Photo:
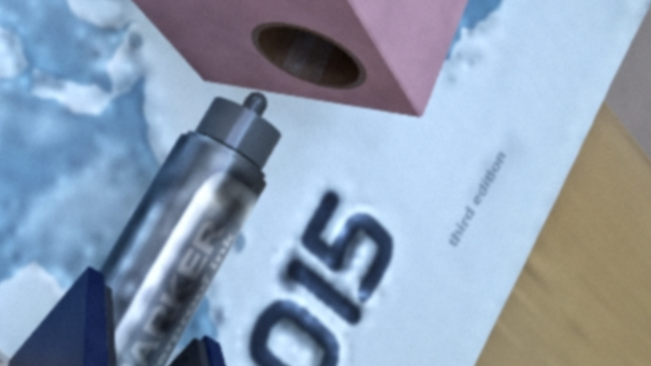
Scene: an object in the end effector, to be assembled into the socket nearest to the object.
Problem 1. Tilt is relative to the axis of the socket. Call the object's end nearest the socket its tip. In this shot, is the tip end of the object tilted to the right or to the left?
It's tilted to the right.
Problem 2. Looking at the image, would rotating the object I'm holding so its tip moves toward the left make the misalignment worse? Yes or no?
No
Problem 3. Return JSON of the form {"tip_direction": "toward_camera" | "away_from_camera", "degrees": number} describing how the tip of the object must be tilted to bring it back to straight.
{"tip_direction": "away_from_camera", "degrees": 8}
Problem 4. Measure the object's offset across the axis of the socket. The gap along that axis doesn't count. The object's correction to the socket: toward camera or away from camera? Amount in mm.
Toward camera, 8.5 mm.
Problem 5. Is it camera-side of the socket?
No.
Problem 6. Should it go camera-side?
Yes.
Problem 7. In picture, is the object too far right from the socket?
No
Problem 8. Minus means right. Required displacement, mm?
-5.5 mm
